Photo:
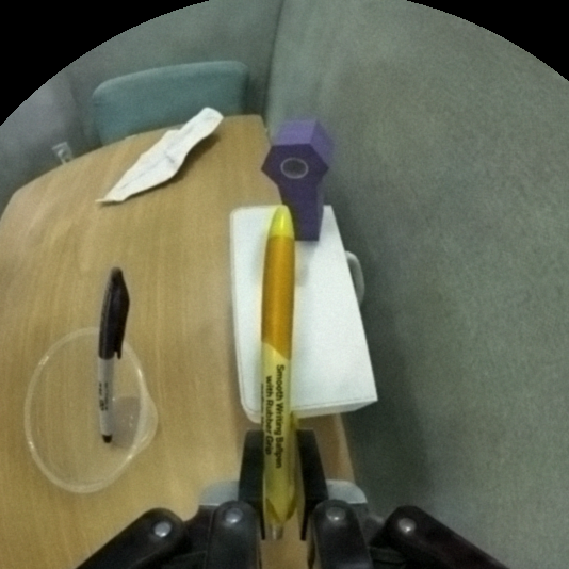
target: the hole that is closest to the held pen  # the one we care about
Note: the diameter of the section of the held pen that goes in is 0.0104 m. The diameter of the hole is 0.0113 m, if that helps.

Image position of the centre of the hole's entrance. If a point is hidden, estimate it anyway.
[294, 168]

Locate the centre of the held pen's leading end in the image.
[282, 207]

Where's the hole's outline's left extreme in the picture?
[282, 165]

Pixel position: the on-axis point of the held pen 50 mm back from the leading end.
[277, 325]

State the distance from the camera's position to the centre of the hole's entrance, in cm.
14.9 cm

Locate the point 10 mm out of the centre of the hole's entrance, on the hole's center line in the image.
[290, 179]

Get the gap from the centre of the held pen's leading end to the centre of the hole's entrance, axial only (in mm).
32 mm

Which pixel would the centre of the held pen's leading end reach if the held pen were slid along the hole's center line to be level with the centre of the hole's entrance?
[294, 167]

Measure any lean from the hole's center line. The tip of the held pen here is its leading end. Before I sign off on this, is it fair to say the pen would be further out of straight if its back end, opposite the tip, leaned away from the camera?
Yes

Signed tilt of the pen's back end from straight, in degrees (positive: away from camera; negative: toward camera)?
+16.6°

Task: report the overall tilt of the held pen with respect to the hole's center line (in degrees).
19.4°
